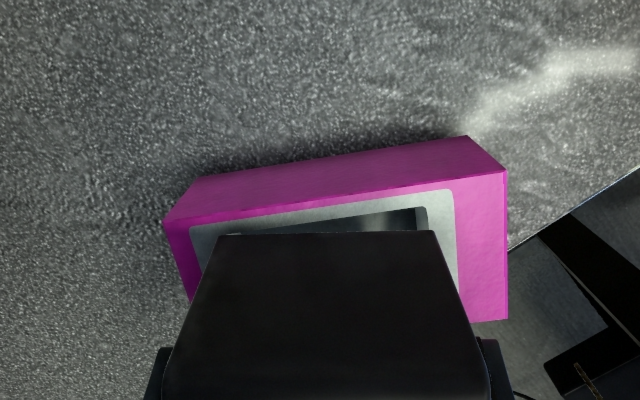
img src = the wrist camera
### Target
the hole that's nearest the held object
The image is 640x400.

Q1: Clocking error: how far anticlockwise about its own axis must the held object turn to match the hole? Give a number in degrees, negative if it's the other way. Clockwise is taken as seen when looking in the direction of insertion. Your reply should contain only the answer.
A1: 7
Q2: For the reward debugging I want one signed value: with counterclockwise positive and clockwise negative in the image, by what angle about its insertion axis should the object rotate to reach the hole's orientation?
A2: 7°
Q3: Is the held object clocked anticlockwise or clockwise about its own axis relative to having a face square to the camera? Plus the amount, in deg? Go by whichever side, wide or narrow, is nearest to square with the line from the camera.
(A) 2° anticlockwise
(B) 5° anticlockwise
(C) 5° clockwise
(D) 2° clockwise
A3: A
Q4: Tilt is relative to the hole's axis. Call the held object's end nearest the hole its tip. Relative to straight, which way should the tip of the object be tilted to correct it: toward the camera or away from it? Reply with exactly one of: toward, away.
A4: away
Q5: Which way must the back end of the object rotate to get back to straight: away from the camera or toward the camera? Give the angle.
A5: Toward the camera, 6°
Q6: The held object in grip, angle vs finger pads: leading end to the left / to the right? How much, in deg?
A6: 0°
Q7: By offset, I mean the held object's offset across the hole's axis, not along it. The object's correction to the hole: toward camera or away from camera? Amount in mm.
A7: Toward camera, 0.8 mm.
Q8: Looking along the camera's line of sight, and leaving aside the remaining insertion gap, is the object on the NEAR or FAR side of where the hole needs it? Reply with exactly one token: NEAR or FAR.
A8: FAR
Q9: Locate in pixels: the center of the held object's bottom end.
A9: [327, 279]
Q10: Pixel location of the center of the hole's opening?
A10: [328, 272]
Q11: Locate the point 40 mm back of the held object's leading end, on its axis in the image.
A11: [326, 376]
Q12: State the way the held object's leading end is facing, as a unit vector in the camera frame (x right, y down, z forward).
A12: [0.02, -0.48, 0.88]
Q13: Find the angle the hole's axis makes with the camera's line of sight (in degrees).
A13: 32°
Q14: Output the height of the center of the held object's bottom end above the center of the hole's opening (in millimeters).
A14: 3.6 mm
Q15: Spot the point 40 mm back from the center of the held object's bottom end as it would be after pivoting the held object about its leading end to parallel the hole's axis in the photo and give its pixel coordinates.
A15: [326, 365]
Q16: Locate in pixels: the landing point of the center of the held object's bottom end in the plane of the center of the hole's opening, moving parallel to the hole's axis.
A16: [327, 274]
